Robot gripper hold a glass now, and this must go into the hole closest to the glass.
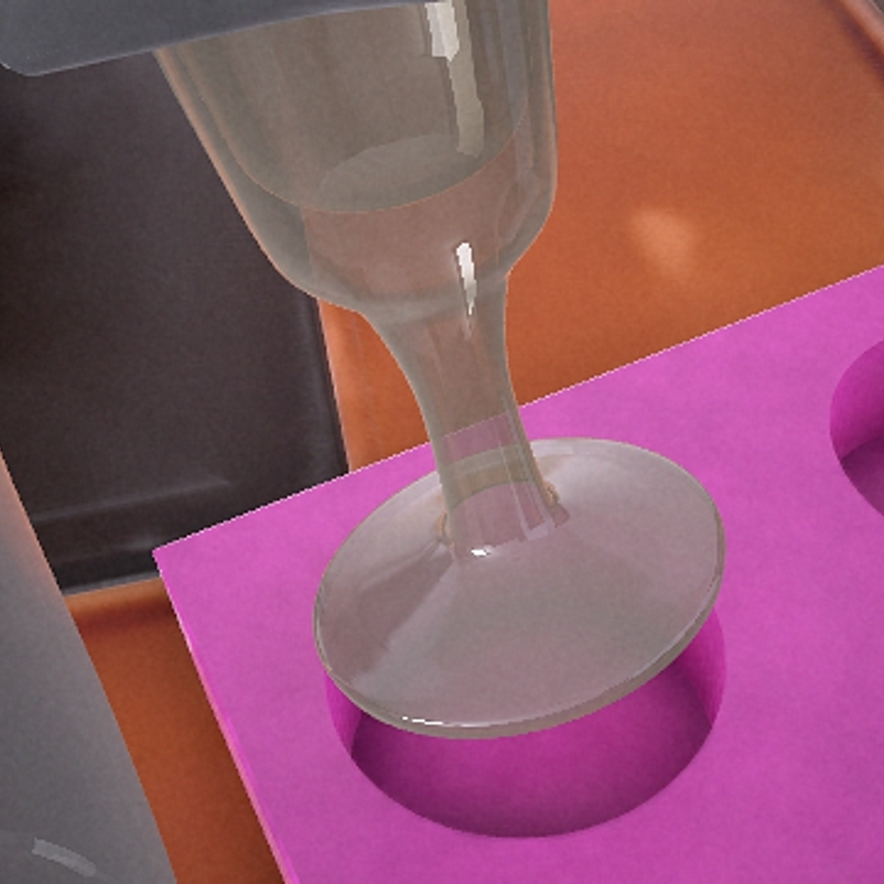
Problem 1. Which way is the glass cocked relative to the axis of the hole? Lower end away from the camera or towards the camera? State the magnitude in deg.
12 deg towards
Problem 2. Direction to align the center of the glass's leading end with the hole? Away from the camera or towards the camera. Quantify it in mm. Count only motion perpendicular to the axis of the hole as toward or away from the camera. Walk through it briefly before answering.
Lower end at [519, 579], hole at [525, 653]
Gap along the axis ≈ 13.2 mm
Pushed straight in, it lands at [525, 656]
Its miss has a component of 3.0 px towards the camera
Scale that way ≈ 7.75 px/mm
Offset = 3.0 / 7.75 = 0.4 mm
Answer: 0.4 mm away
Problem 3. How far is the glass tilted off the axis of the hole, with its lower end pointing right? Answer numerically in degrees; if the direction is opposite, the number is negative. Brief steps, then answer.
Lower end at [519, 579]
50 mm back along its center line: [370, 112]
If it were straight, that would be at [489, 156]
The difference has a component of 120.8 px left
At about 13.19 px/mm, that's 120.8 / 13.19 = 9.2 mm
Its top leans asin(9.2 / 50) = 11° that way, so its lower end points right
Answer: 11
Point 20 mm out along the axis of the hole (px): [517, 533]
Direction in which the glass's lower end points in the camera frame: [0.22, 0.80, 0.56]
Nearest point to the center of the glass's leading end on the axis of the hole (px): [520, 576]
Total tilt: 16 deg
